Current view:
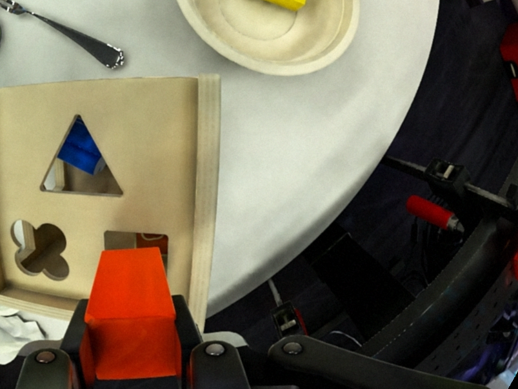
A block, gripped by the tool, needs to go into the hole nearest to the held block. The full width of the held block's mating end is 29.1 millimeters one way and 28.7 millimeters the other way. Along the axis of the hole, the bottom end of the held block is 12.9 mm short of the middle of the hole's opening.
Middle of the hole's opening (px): (135, 261)
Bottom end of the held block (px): (132, 274)
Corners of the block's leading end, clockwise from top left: (101, 250), (158, 245), (162, 295), (108, 299)
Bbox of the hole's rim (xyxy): [103, 230, 168, 290]
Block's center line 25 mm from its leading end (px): (133, 299)
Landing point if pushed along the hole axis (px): (137, 262)
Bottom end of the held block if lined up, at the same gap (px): (131, 273)
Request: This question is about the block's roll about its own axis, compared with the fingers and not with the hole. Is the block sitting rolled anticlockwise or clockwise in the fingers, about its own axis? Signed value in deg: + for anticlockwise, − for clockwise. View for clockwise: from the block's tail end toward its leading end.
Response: 1.4
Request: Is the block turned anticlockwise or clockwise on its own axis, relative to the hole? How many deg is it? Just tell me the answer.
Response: 4.6° anticlockwise
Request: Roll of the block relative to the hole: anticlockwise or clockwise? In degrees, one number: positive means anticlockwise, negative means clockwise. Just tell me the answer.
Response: 4.6
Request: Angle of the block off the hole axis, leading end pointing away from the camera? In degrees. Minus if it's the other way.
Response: 8.5
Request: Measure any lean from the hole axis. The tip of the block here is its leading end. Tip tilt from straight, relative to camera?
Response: 8.5° away from the camera.
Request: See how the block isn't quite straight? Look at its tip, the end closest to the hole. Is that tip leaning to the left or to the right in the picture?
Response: Left
